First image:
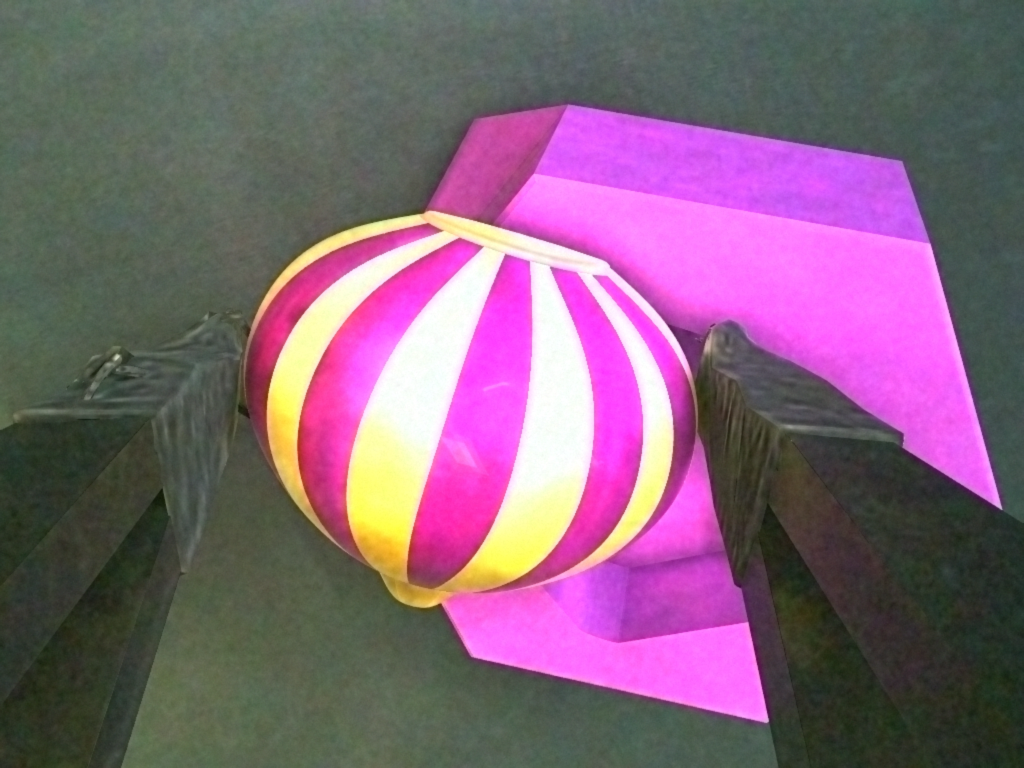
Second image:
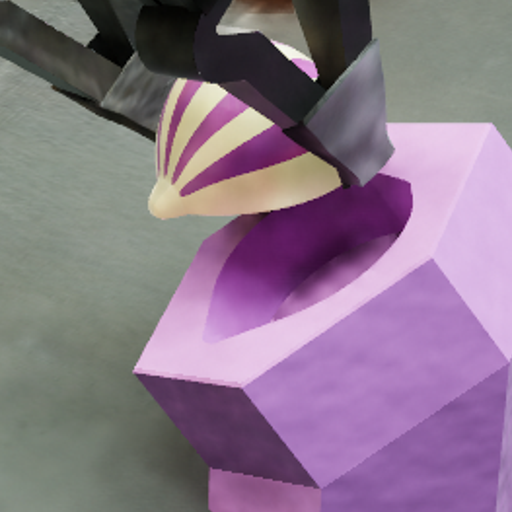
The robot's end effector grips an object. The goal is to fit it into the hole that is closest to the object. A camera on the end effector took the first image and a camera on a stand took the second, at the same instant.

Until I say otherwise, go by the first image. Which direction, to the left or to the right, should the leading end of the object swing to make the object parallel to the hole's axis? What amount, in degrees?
9.4° right

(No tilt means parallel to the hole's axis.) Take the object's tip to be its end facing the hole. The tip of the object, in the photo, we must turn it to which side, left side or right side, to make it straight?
right

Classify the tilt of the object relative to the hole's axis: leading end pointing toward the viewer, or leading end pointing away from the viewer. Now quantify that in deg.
17.0° away

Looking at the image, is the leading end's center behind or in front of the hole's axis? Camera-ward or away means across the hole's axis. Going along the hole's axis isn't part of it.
in front
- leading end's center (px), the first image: (471, 396)
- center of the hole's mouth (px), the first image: (664, 485)
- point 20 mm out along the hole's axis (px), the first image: (653, 578)
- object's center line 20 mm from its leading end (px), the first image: (470, 448)
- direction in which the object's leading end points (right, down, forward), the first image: [-0.03, -0.27, 0.96]
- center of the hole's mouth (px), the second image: (308, 247)
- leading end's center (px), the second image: (264, 170)
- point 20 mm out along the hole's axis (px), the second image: (256, 178)
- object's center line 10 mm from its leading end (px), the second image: (252, 130)
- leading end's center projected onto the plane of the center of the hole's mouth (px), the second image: (287, 201)
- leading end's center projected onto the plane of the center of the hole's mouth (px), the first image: (486, 361)

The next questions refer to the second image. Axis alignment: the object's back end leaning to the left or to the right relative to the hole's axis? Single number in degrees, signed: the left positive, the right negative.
-19.1

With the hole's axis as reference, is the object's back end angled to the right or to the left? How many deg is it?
19.1° right
